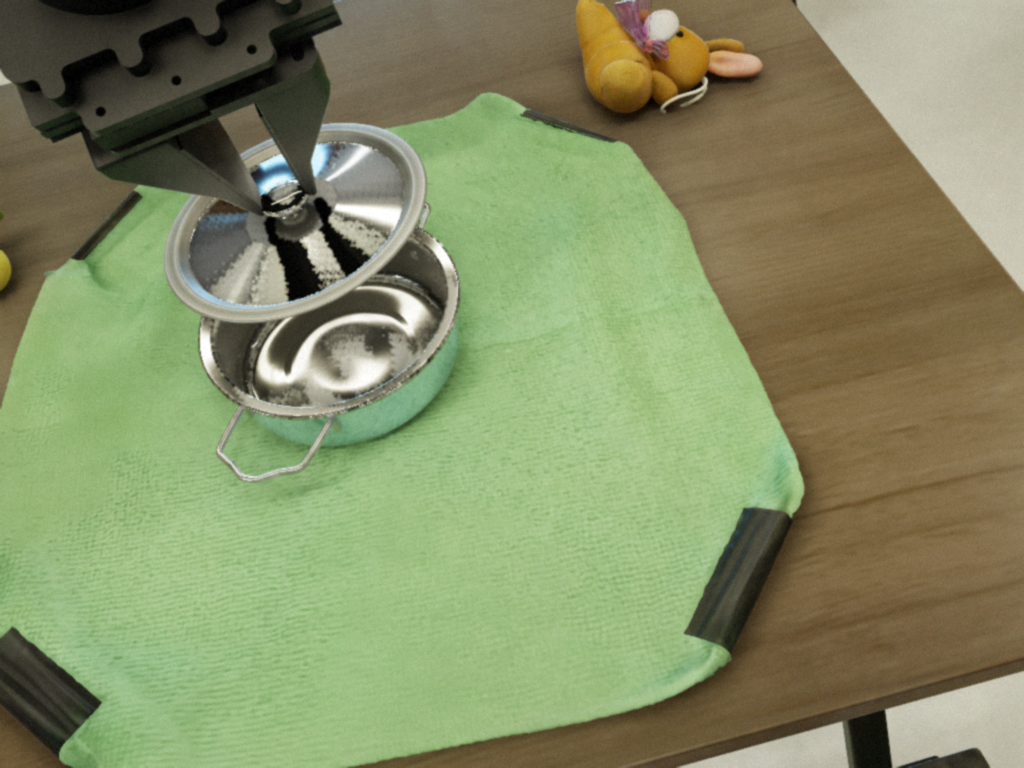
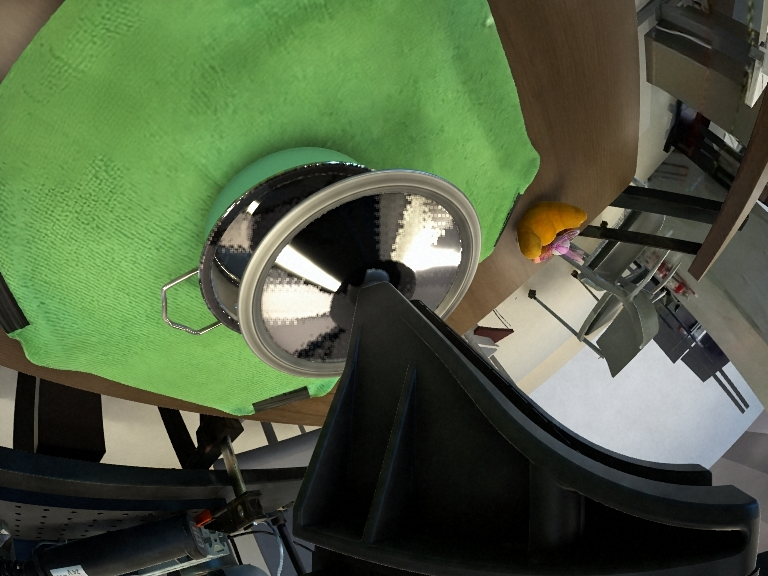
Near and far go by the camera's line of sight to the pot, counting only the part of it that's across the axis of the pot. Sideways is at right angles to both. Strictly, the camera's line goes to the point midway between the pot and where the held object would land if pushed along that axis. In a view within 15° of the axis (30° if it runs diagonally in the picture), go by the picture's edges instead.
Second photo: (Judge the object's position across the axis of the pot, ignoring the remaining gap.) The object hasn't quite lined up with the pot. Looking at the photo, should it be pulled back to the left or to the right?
It should be pulled back to the left.
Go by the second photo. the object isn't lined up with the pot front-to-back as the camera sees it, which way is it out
forward, toward the camera
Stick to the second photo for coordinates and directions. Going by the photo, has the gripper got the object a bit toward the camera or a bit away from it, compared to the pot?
A bit toward the camera, 6.1 mm.
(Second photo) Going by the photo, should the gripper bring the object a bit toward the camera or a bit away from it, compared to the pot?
A bit away from the camera, 6.1 mm.
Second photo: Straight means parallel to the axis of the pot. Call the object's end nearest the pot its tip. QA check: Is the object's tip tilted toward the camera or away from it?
The tip is tilted 5° away from the camera.
